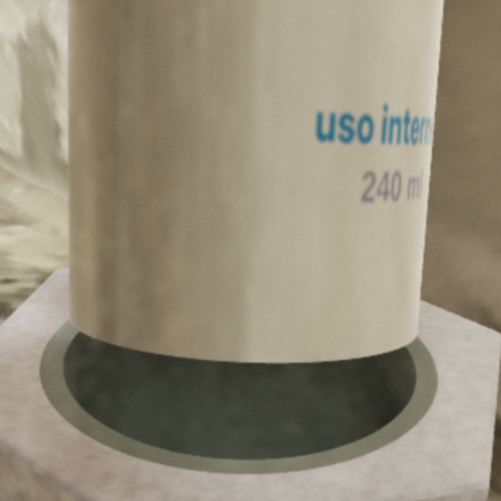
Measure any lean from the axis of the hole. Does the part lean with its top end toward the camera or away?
away
